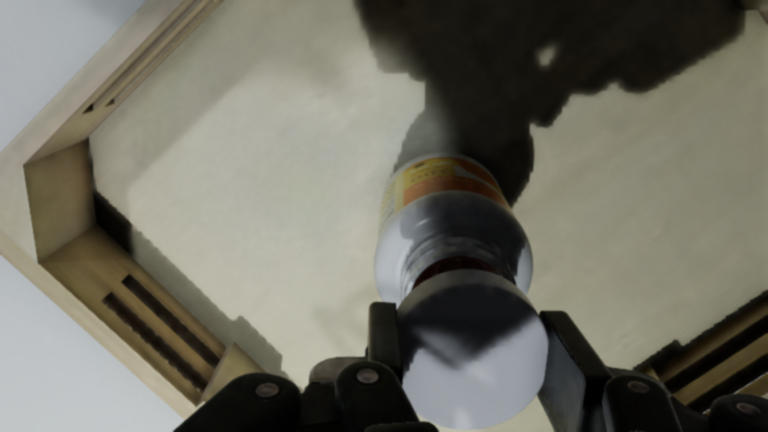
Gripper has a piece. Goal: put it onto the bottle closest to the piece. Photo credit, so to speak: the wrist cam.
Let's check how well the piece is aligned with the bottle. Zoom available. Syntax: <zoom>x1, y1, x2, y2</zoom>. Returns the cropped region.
<zoom>360, 170, 620, 430</zoom>
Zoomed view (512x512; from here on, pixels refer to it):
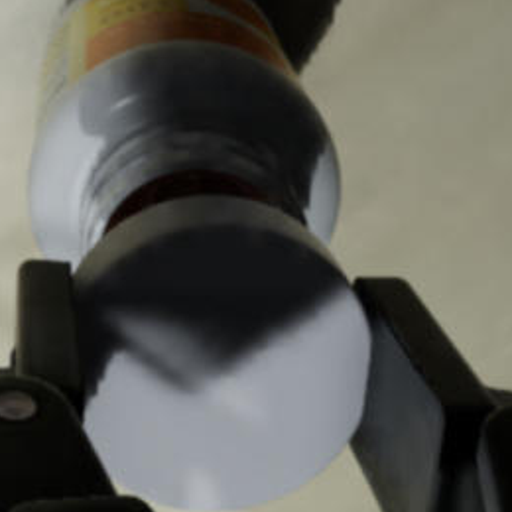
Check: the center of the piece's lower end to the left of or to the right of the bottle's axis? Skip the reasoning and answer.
Left
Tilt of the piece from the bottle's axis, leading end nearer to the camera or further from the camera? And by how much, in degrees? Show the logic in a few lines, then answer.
If it were straight, the piece would be seen about 29° from end-on
It's seen about 27° from end-on
Its rear end leans 29 - 27 = 2° nearer to the camera, so its leading end points further from the camera
=> Further, 2°
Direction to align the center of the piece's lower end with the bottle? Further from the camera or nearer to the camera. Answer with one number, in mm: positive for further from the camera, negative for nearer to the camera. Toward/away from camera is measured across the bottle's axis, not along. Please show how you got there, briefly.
Leading end at [205, 336], bottle at [196, 261]
Gap along the axis ≈ 31.3 mm
Pushed straight on, it lands at [186, 239]
Its miss has a component of 23.6 px nearer to the camera
Scale that way ≈ 5.7 px/mm
Offset = 23.6 / 5.7 = 4.1 mm
=> +4.1
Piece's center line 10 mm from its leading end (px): [216, 370]
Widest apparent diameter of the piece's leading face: 301 px
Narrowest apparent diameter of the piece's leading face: 272 px
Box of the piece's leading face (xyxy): [55, 194, 353, 469]
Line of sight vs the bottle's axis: 26°
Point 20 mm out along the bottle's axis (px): [208, 321]
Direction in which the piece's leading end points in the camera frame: [-0.02, -0.25, 0.97]
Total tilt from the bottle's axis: 4°
